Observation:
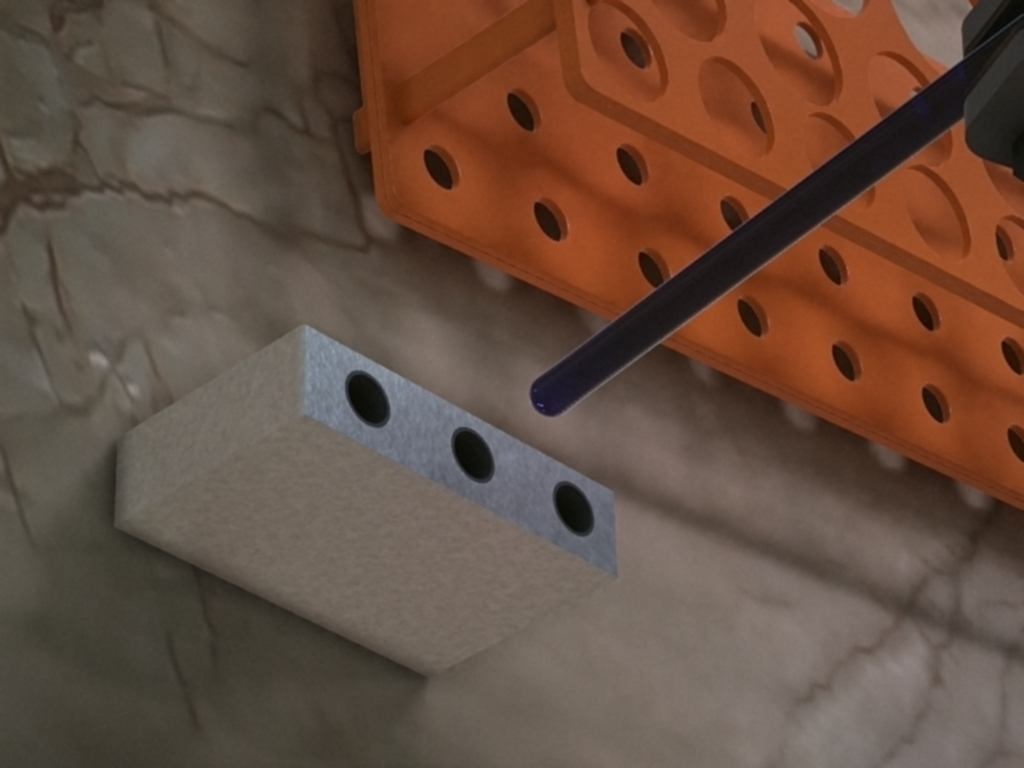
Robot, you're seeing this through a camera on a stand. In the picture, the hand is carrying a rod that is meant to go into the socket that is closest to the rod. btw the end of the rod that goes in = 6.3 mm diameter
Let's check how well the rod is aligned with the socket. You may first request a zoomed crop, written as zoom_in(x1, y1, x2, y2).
zoom_in(400, 290, 730, 620)
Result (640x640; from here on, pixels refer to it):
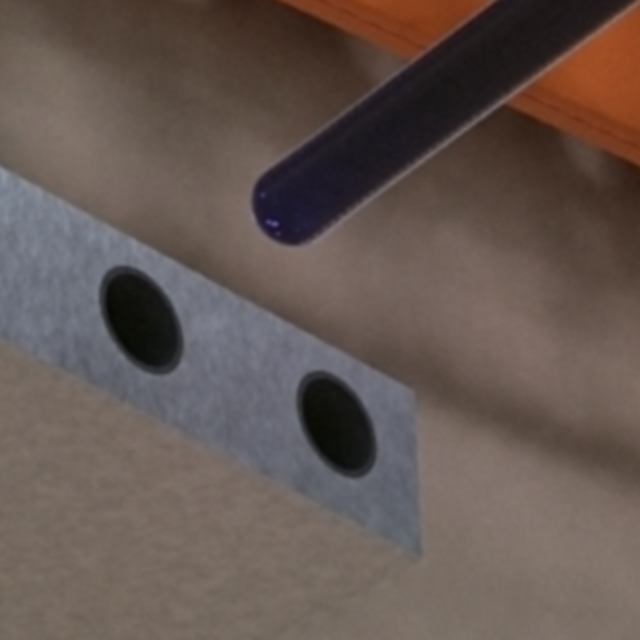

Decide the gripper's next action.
Tilt the rod's back end 5° toward the bottom of the picture and 6° away from the viewer, pivoting on its leading end. Shift the rod 2 mm toward the bottom of the picture and 1 mm toward the viewer. Then guide it straight in.
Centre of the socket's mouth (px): [141, 320]
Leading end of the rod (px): [267, 222]
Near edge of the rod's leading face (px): [246, 235]
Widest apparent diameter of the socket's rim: 103 px
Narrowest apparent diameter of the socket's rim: 60 px
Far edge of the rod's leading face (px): [288, 210]
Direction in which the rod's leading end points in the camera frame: [-0.61, 0.46, 0.65]
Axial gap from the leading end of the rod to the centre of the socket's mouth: 13 mm
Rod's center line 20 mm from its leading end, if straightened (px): [468, 108]
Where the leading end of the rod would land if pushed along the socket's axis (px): [140, 294]
